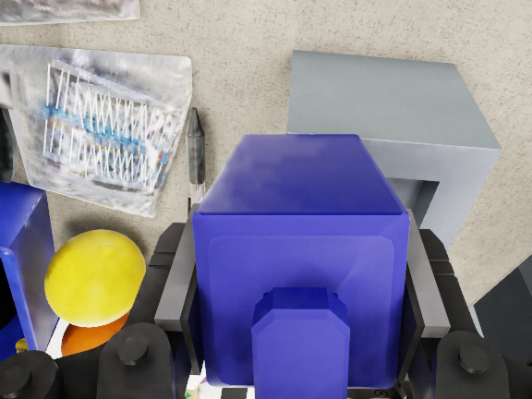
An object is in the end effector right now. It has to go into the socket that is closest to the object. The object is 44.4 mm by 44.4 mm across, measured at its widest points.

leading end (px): x=300, y=188
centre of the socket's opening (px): x=372, y=214
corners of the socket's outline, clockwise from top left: x=328, y=172, x=440, y=180, x=409, y=250, x=315, y=243
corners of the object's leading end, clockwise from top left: x=242, y=133, x=358, y=133, x=354, y=239, x=246, y=238
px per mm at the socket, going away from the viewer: 1.4
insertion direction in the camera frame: [0.03, -0.67, 0.74]

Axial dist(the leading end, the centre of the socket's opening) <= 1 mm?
no
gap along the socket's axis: 16 mm
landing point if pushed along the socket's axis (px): x=300, y=162

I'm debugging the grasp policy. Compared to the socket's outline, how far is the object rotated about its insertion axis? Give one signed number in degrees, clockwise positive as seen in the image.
-5°

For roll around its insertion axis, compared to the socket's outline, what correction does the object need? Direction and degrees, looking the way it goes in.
Clockwise 5°

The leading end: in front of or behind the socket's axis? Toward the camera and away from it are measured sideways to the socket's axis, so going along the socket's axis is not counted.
in front

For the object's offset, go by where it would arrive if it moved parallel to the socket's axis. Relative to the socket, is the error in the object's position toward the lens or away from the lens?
Toward the lens

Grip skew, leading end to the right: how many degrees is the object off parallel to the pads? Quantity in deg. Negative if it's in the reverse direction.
1

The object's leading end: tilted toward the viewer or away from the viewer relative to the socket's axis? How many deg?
away, 24°

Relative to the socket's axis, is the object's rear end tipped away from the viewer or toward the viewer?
toward

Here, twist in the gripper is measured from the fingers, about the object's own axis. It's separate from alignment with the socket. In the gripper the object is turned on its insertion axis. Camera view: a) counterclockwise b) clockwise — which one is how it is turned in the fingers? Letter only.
a

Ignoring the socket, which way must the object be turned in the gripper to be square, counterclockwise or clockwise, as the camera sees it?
It must be turned clockwise in the gripper.
